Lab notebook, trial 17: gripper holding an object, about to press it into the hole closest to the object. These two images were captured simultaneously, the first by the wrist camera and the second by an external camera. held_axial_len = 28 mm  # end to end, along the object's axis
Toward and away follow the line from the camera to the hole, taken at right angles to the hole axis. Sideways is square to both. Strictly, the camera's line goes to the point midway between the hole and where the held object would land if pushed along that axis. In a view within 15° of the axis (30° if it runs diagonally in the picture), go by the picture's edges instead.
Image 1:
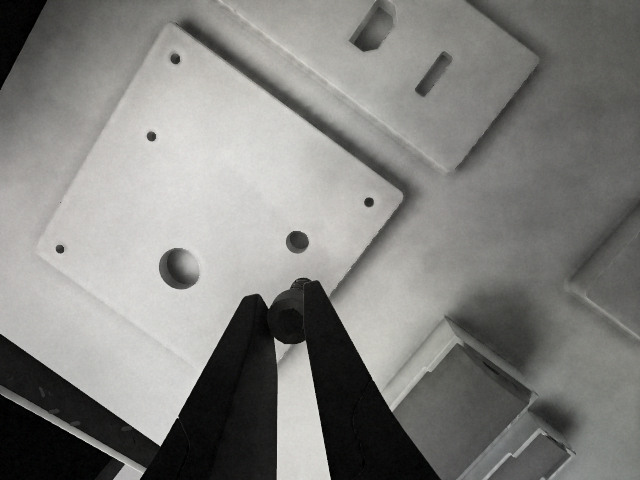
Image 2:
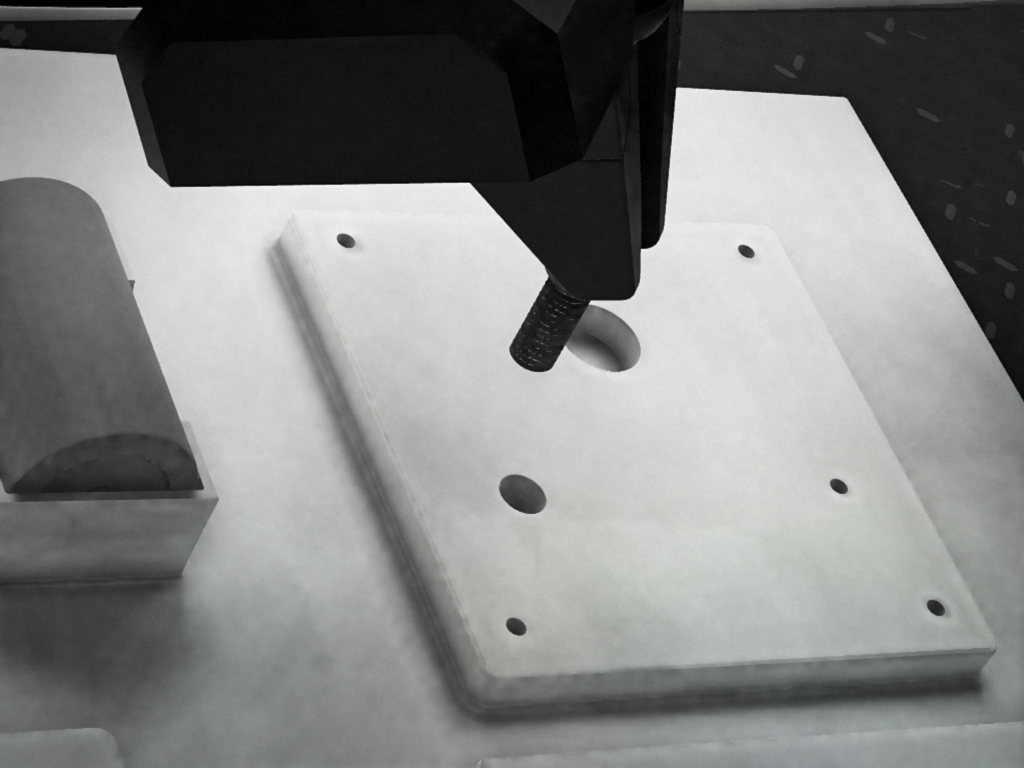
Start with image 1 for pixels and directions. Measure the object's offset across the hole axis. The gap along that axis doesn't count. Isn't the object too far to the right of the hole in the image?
Yes
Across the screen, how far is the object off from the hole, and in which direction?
6.2 mm to the right
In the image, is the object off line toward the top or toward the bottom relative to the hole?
Toward the bottom
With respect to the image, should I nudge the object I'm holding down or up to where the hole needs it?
up
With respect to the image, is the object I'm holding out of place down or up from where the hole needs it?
down
